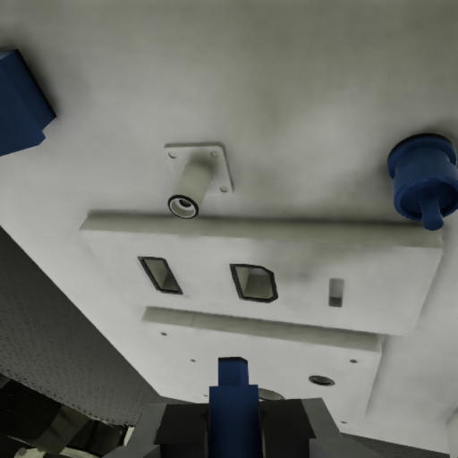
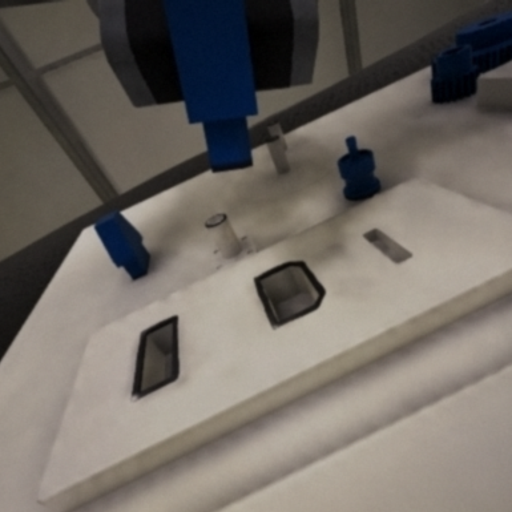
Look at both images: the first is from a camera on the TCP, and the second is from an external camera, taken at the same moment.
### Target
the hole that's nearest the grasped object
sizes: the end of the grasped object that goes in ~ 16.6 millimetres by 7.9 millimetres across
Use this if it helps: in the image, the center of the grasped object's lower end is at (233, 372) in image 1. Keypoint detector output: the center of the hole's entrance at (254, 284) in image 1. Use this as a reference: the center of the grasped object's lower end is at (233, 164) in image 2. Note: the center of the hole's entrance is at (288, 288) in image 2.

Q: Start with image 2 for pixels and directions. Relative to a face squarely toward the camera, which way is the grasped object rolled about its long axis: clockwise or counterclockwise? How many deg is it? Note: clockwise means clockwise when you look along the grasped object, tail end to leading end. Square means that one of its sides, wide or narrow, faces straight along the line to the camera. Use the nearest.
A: clockwise, 2°
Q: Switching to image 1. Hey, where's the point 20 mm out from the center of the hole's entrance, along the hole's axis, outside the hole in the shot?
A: (243, 337)
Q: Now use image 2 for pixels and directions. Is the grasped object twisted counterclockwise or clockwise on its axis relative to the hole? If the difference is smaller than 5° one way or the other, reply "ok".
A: clockwise
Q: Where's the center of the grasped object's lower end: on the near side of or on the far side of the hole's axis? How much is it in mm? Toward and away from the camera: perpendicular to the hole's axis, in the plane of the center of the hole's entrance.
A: far side, 4.5 mm
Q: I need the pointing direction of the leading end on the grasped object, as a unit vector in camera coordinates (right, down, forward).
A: [0.12, 0.90, 0.43]
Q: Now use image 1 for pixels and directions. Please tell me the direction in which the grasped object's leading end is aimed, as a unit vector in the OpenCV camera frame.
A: [-0.02, -0.64, 0.77]
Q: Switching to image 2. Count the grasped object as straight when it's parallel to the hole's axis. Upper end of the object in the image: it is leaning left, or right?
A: right
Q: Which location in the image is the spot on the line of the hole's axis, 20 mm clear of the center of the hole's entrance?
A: (258, 223)
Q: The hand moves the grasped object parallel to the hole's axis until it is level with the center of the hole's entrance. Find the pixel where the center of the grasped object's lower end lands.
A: (285, 278)
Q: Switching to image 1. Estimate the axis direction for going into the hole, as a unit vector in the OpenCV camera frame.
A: [0.23, -0.73, 0.64]
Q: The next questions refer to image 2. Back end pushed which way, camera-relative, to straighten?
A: Toward the camera.
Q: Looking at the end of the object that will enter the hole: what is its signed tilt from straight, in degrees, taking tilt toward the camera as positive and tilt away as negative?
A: 7°
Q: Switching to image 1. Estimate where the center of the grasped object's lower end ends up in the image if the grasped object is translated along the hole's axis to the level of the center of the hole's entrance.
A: (254, 277)
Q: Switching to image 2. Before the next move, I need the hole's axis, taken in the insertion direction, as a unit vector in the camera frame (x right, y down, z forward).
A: [0.35, 0.76, 0.54]
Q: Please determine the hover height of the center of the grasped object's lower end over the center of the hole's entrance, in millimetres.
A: 32.8 mm
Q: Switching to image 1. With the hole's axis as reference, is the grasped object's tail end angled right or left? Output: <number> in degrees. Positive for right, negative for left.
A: +14
